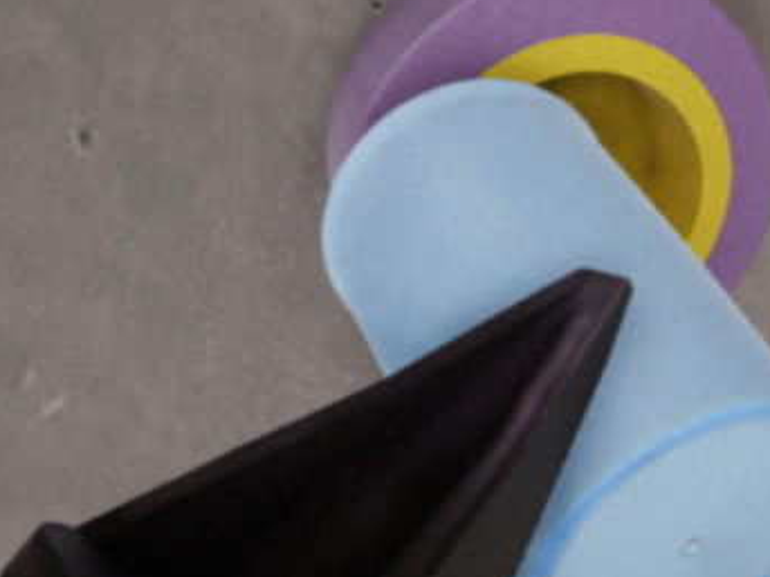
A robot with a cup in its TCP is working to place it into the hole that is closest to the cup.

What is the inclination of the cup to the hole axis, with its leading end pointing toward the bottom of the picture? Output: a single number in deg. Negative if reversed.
-5

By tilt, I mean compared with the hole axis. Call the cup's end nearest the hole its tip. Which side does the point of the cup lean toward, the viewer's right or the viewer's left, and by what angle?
The viewer's left, 4°

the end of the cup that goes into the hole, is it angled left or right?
left

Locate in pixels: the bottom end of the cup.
(473, 223)

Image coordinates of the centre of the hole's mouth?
(577, 210)

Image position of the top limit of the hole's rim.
(585, 71)

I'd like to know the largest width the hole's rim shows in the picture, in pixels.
280

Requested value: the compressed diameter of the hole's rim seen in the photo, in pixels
237

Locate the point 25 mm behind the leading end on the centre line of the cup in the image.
(505, 269)

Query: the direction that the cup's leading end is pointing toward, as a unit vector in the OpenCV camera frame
[-0.34, -0.46, 0.82]

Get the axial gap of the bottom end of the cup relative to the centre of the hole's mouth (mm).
6.7

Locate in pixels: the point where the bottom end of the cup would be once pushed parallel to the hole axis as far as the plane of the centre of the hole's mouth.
(468, 213)
